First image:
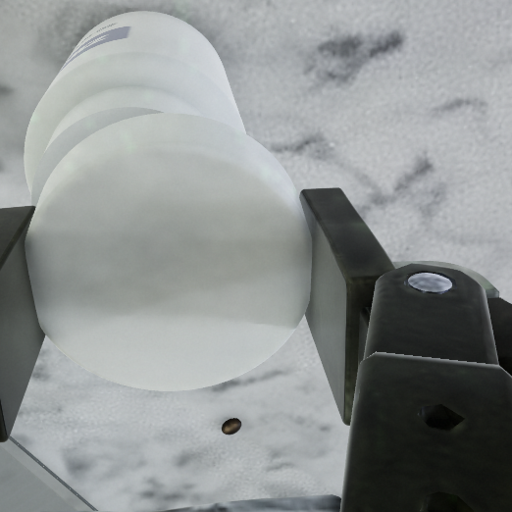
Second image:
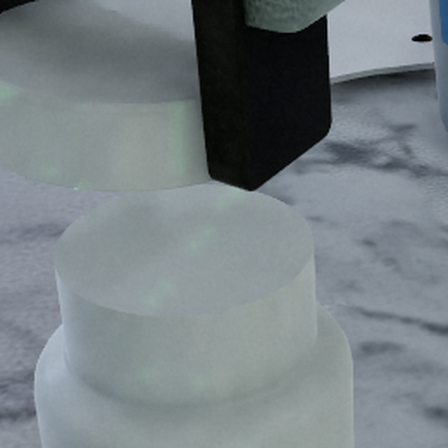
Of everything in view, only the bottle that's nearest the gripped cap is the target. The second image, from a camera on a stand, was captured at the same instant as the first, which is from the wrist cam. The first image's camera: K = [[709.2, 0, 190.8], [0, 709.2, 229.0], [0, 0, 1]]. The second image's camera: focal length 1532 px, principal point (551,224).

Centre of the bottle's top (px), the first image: (133,205)
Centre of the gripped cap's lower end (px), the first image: (170,239)
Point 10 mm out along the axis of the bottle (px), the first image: (131,226)
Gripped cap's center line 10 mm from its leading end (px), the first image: (169,270)
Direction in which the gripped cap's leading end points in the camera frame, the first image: [-0.02, -0.48, 0.88]
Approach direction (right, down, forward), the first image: [-0.03, -0.42, 0.91]
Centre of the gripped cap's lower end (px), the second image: (132,124)
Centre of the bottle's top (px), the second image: (185,244)
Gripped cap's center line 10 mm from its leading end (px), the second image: (129,63)
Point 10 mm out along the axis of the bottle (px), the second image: (181,190)
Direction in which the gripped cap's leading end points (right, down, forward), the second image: [-0.09, 0.88, 0.46]
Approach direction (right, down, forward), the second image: [-0.05, 0.86, 0.51]
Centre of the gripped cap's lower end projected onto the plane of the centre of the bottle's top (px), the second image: (143,235)
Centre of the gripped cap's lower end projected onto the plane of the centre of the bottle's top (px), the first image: (169,196)

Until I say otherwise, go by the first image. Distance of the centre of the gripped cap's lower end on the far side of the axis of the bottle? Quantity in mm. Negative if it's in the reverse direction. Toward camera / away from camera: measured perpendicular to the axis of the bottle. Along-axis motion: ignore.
-2.3

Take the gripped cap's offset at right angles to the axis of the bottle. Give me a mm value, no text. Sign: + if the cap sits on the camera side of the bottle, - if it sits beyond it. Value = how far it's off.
2.3

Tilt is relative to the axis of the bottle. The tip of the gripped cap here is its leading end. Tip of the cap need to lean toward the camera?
No

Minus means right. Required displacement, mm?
7.2 mm

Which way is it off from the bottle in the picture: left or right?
Right

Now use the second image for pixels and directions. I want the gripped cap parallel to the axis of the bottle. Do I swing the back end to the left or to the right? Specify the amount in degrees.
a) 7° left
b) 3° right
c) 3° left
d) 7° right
c
